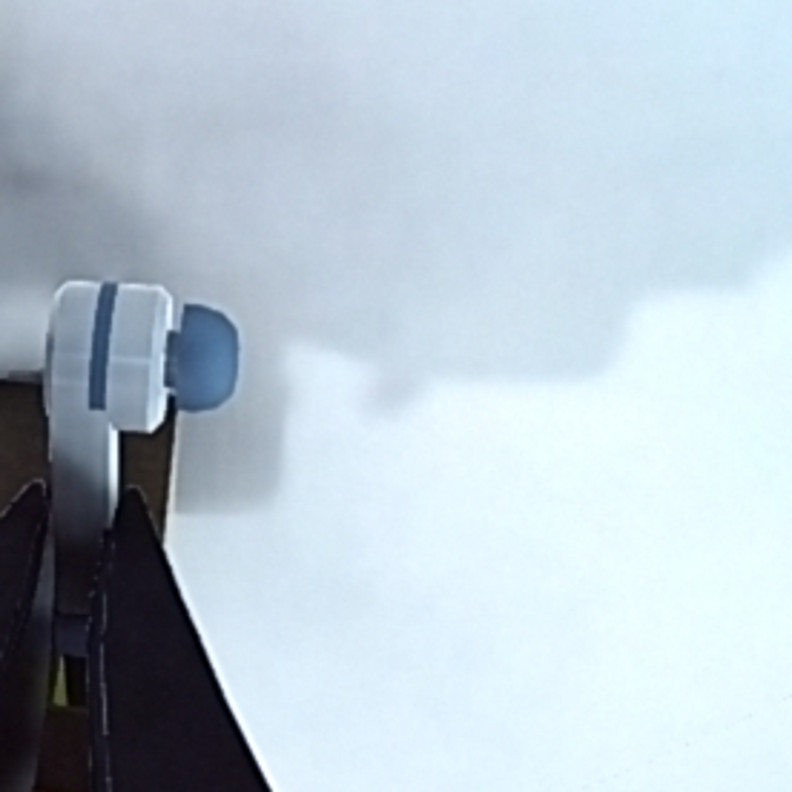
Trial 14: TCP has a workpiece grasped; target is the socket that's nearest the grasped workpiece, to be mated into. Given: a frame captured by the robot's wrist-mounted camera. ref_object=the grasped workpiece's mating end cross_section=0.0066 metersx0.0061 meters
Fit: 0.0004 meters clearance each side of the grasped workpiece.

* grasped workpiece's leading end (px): (88, 638)
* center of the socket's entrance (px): (88, 680)
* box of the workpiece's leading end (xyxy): [55, 617, 119, 660]
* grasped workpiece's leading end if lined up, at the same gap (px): (86, 646)
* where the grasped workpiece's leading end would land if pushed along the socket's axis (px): (90, 672)
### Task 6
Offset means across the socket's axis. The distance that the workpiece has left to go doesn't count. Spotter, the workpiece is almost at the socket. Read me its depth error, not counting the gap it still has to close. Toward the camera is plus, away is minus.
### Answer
-1.0 mm
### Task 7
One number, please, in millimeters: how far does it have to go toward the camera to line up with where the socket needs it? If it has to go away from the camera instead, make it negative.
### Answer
+1.0 mm
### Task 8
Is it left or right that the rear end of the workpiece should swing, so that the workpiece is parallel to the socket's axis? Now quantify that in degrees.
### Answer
2° left
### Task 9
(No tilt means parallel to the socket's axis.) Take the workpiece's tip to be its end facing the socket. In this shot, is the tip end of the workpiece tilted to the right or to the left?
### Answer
It's tilted to the left.
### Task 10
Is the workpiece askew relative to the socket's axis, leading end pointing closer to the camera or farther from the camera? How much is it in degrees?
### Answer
14° closer
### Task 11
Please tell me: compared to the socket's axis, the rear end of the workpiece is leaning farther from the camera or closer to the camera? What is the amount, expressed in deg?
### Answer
14° farther
